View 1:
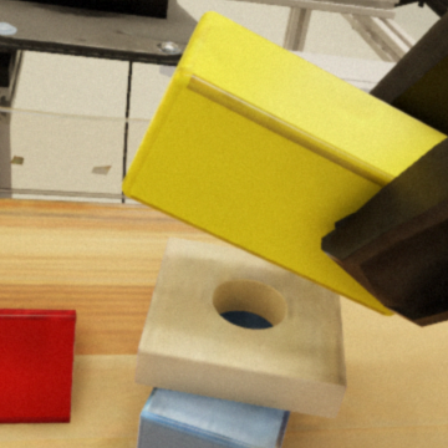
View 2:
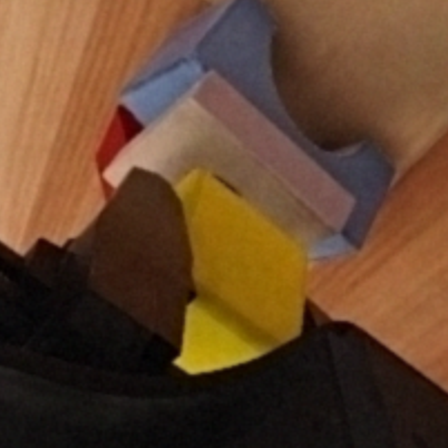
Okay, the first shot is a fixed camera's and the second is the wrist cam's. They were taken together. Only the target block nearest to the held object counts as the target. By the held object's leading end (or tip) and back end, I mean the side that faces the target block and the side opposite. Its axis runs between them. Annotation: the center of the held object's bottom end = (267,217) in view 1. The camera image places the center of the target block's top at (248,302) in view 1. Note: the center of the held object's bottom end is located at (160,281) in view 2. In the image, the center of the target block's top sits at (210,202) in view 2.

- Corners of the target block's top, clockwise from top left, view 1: (168,234), (339,264), (349,386), (134,350)
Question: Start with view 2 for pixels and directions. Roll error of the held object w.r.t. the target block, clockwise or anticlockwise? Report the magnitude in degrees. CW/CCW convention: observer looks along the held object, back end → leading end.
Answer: Clockwise, 1°
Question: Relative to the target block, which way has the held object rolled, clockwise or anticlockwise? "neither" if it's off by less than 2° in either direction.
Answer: neither
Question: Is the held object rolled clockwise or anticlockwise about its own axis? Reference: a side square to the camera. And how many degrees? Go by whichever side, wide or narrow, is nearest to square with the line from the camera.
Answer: Clockwise, 26°
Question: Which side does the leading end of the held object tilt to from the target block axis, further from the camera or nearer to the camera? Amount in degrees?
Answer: Further, 15°
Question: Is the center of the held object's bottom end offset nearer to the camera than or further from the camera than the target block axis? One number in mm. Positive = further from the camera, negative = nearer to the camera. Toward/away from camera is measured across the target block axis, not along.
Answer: 0.1
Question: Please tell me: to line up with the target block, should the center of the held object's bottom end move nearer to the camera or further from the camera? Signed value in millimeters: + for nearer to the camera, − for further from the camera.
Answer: 0.1
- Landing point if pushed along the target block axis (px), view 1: (248,303)
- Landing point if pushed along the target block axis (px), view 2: (211,203)
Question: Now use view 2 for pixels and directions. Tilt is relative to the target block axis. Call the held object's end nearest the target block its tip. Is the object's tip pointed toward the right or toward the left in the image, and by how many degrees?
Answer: Toward the left, 12°
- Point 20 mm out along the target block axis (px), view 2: (168,267)
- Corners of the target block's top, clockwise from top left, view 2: (98,175), (190,95), (342,234), (226,289)
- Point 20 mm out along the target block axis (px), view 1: (264,231)
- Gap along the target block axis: 23.7 mm
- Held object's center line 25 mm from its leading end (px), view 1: (329,128)
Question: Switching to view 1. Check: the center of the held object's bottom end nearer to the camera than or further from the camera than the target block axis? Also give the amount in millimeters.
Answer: Nearer, 0.3 mm
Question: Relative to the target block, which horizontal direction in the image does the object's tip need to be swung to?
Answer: Right
